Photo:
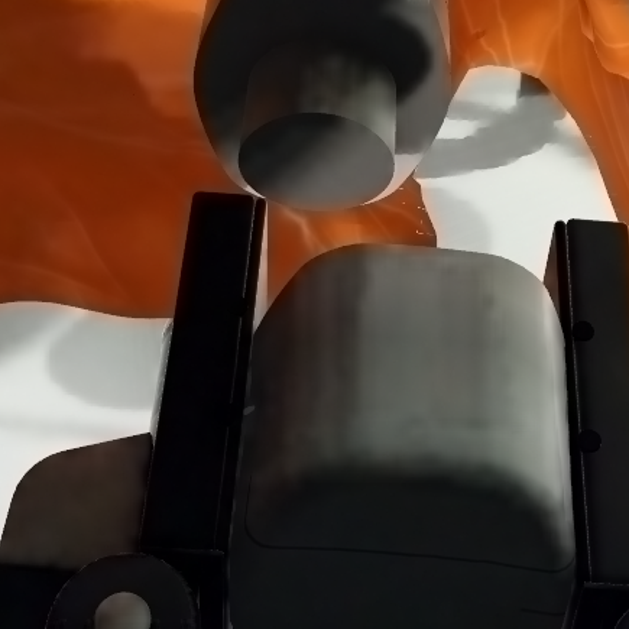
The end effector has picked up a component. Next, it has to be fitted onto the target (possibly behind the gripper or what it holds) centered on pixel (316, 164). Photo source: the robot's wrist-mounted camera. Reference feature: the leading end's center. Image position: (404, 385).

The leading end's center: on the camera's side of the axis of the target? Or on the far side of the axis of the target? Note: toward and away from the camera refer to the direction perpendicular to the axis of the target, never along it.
Camera's side
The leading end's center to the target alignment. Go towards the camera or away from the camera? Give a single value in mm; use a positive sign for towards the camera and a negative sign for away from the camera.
-7
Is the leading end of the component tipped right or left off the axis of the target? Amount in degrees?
Right, 1°
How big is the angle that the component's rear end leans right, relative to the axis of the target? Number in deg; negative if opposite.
-1
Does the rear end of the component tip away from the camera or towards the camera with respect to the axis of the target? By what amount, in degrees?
0°
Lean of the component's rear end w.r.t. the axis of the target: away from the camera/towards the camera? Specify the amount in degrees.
0°
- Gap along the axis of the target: 32 mm
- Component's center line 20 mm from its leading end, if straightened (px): (400, 595)
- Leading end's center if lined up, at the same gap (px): (296, 421)
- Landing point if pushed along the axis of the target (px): (408, 126)
